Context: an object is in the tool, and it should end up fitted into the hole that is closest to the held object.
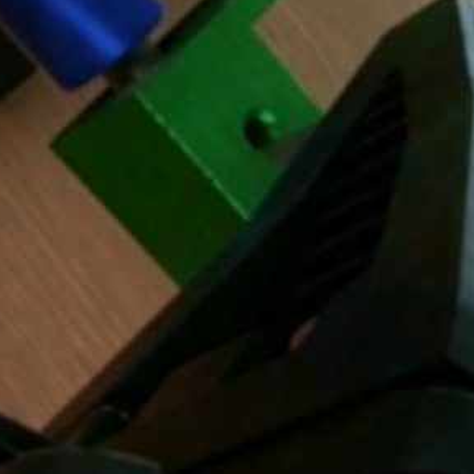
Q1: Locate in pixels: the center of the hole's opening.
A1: (260,130)
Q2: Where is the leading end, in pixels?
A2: (269,158)
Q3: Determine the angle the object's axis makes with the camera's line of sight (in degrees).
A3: 40.8 deg
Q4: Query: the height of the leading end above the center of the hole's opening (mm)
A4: 8.1 mm
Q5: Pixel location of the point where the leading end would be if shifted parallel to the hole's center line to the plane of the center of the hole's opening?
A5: (239,172)
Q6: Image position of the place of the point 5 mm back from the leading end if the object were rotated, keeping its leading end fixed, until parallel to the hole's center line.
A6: (289,149)
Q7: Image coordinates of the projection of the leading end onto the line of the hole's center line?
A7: (290,116)
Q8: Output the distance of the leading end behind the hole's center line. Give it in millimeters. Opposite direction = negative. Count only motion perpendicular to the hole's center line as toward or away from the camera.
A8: -8.0
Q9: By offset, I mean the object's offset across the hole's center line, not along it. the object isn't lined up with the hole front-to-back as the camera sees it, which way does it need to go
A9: back, away from the camera
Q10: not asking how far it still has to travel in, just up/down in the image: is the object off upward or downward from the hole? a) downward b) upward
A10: a
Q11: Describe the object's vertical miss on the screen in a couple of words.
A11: Too far down
